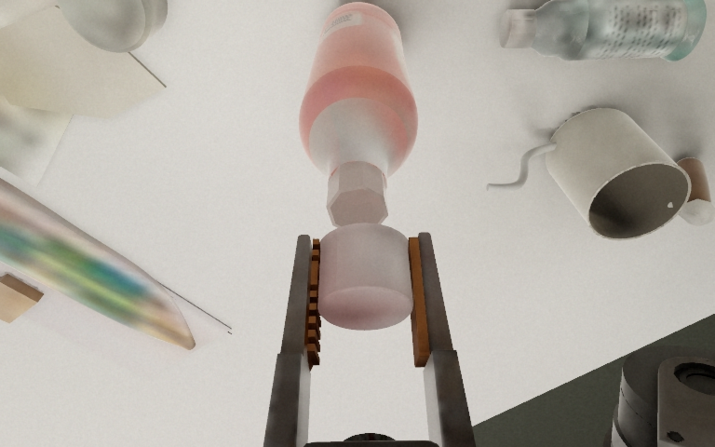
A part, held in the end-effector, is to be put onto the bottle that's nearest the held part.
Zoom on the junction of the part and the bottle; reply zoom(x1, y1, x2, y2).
zoom(250, 130, 470, 350)
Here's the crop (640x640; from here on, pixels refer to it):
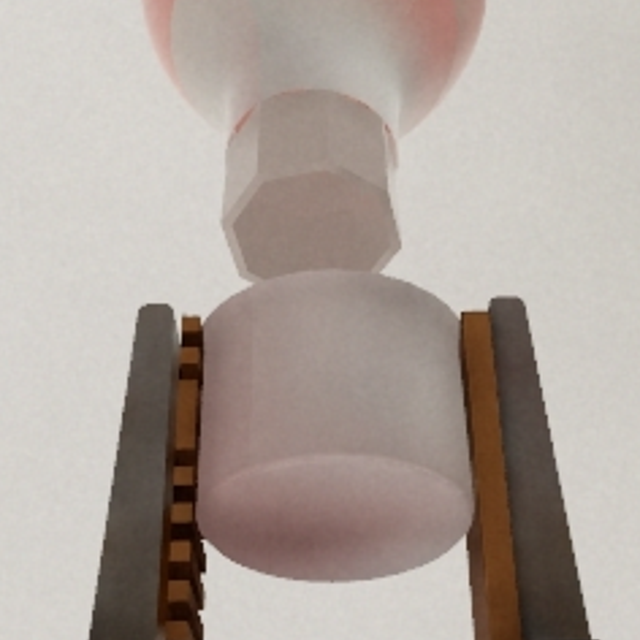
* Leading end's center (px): (331, 352)
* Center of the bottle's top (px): (311, 235)
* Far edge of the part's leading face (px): (330, 422)
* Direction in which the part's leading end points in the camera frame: [-0.01, -0.79, 0.61]
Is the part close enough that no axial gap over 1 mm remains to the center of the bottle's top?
No
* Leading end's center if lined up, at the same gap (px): (311, 366)
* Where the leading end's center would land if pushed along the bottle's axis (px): (328, 222)
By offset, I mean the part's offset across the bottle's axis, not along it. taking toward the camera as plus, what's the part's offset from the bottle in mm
+2 mm
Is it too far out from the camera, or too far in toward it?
Too far in toward the camera, 2 mm.
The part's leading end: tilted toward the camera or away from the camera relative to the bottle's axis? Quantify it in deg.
Toward, 14°
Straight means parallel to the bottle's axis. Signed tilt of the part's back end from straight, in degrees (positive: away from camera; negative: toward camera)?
+14°
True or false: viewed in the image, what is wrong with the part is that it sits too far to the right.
True
